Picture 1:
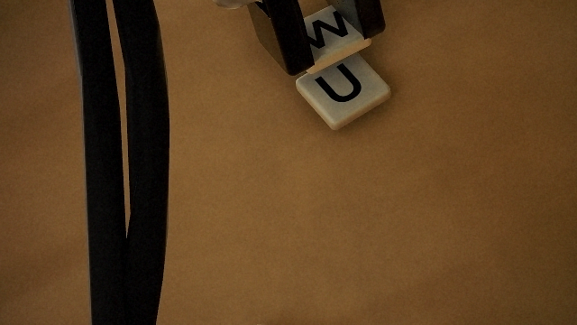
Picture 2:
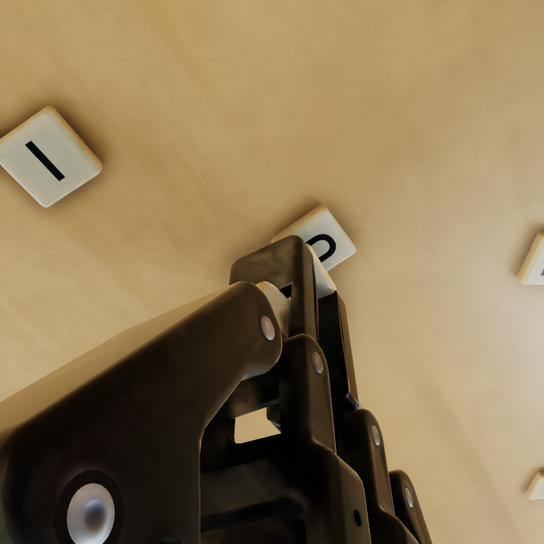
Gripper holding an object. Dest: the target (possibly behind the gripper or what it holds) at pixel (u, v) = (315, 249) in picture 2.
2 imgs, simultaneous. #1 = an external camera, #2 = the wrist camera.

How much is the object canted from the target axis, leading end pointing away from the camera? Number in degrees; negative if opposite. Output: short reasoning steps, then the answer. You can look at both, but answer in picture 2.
Leading end at [293, 275]
10 mm back along its center line: [291, 300]
If it were straight, that would be at [300, 296]
The difference has a component of 1.7 px farther from the camera
At about 2.95 px/mm, that's 1.7 / 2.95 = 0.6 mm
Its rear end leans asin(0.6 / 10) = 3° that way, so its leading end points closer to the camera
=> -3
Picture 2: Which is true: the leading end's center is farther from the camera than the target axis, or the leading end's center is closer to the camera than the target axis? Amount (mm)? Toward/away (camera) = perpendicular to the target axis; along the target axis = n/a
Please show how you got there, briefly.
Picture 2: leading end at [293, 275], target at [315, 249]
Picture 1: leading end at [326, 43], target at [342, 83]
Let g be the gap along the axis, d the offset away from picture 2's camera, and s the offset to the right in picture 2
s ≈ -8.6 mm
In picture 2 it looks 4.4 mm out along the axis: 0.56 g + 0.82 d + 0.04 s = 4.4
In picture 1 it looks 10.9 mm out along the axis: 0.62 g - 0.15 d - 0.77 s = 10.9
Solving: g = 7.1 mm, d = 0.9 mm
=> farther, 0.9 mm
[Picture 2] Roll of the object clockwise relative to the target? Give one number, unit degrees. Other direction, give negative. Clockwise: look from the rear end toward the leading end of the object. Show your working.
Across its leading end, its midline runs from [264, 286] to [323, 264]
Matched to the target, that would run from [265, 288] to [322, 262]
So it's rolled about 6° clockwise
=> +6
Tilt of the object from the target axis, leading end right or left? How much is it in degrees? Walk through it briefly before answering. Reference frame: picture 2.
Leading end at [293, 275]
10 mm back along its center line: [291, 300]
If it were straight, that would be at [300, 296]
The difference has a component of 9.1 px left
At about 3.77 px/mm, that's 9.1 / 3.77 = 2.4 mm
Its rear end leans asin(2.4 / 10) = 14° that way, so its leading end points right
=> right, 14°
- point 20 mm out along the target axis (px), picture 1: [334, 34]
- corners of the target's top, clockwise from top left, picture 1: [292, 79], [351, 44], [392, 88], [332, 124]
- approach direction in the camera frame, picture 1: [0.12, 0.57, 0.81]
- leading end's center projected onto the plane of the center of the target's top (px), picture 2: [288, 261]
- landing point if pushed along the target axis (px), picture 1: [329, 60]
